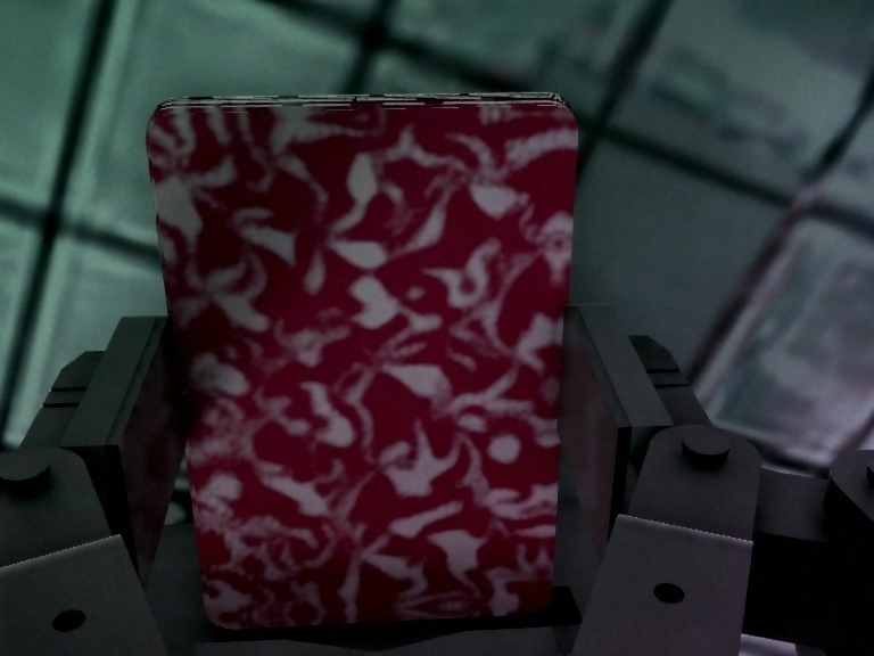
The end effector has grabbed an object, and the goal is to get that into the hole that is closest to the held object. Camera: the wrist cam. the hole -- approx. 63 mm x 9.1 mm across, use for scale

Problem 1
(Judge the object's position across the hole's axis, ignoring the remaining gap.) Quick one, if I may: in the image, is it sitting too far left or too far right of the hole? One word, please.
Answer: left

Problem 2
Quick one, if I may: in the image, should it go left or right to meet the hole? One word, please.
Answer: right

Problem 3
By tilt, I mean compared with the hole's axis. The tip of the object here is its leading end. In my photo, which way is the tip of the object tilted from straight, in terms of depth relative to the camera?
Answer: Toward the camera

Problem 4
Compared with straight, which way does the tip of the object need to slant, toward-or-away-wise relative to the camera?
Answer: Away from the camera
